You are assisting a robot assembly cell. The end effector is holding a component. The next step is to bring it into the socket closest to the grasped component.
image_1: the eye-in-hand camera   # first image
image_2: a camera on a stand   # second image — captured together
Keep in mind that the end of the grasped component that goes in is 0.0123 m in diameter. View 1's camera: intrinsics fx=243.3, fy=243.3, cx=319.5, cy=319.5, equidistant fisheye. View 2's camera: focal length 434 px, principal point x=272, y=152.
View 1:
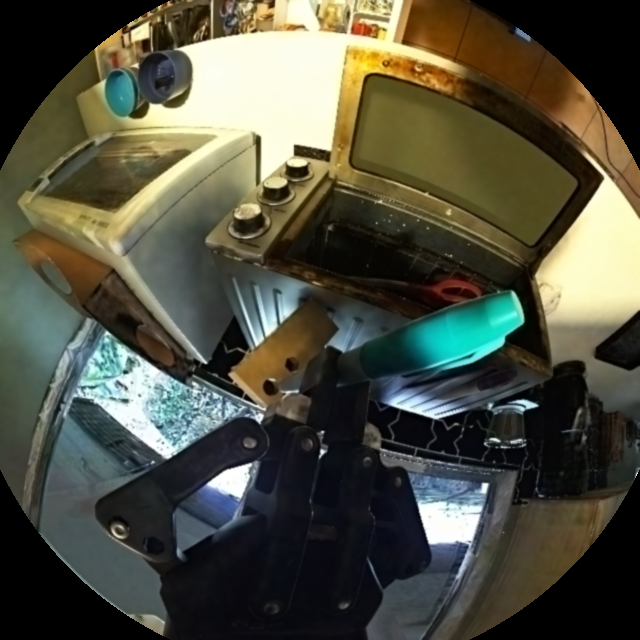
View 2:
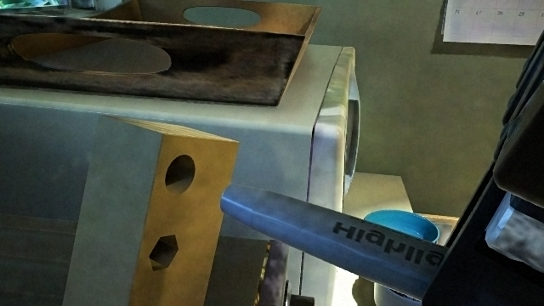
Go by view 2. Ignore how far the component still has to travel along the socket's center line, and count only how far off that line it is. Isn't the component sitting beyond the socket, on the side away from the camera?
No
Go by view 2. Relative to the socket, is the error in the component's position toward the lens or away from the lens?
Toward the lens
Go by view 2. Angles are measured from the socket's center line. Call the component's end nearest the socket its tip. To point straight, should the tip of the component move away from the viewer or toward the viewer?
away
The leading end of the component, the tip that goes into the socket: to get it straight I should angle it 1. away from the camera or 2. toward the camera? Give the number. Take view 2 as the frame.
1
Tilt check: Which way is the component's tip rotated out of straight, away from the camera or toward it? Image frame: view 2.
The tip is rotated 3.7° toward the camera.
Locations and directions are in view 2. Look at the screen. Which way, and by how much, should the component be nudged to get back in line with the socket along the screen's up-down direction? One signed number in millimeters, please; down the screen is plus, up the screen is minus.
-2 mm
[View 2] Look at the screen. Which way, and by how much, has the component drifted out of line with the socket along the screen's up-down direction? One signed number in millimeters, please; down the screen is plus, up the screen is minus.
+2 mm
